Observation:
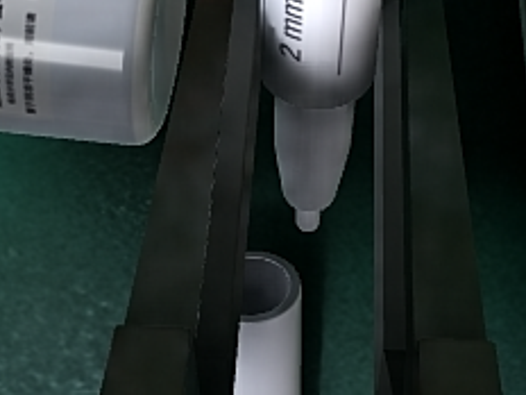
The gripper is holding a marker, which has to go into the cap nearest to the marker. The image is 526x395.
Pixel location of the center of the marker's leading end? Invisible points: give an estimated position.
(307, 227)
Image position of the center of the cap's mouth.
(251, 285)
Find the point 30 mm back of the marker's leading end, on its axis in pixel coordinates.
(316, 78)
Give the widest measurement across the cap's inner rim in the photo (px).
75 px
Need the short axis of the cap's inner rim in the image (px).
56 px
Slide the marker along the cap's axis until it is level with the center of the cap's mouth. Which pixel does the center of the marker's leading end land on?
(307, 313)
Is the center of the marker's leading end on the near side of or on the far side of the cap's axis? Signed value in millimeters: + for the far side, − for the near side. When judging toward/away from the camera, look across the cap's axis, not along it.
-5.9
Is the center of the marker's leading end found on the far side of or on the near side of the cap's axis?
Near side
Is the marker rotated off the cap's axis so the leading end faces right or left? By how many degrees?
Left, 2 degrees
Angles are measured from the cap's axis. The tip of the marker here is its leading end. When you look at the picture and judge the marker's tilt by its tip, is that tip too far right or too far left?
The tip is too far left.
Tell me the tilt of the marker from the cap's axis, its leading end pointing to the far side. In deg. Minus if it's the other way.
12
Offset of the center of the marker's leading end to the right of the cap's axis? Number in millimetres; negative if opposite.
8.2
